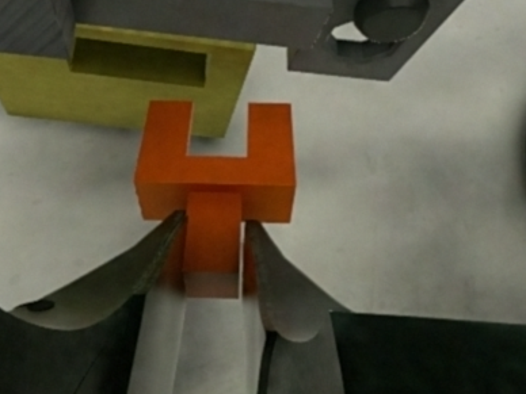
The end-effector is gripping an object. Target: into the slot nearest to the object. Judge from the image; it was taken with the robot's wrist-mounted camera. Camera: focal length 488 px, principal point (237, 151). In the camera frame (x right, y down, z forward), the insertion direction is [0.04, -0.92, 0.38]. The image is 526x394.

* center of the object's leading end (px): (220, 122)
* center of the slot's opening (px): (137, 63)
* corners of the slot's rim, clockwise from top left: (59, 34), (211, 54), (204, 88), (69, 72)
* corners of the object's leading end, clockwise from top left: (149, 99), (291, 102), (286, 143), (157, 140)
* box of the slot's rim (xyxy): [59, 34, 211, 88]
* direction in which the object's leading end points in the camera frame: [0.03, -0.76, 0.65]
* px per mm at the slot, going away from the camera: 1.5
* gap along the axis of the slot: 0.0204 m
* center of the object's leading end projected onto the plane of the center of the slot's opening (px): (224, 72)

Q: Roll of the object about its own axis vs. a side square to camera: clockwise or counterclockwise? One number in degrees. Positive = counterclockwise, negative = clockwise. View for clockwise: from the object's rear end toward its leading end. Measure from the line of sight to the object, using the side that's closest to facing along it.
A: 4

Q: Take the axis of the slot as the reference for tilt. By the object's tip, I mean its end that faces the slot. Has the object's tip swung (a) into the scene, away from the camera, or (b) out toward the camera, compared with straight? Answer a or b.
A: a

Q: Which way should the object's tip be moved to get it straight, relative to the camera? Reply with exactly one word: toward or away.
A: toward

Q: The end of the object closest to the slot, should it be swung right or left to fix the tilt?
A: It should be swung left.

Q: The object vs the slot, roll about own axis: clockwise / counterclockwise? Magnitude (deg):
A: counterclockwise, 10°

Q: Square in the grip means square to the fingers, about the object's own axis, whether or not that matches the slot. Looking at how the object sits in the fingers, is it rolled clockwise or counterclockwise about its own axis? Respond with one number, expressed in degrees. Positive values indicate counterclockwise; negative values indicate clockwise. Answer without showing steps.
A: 1

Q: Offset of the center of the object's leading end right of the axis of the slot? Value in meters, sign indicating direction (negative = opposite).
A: 0.0316

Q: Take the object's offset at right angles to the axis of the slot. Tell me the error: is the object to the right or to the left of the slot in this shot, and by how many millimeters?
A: To the right, 31.6 millimeters
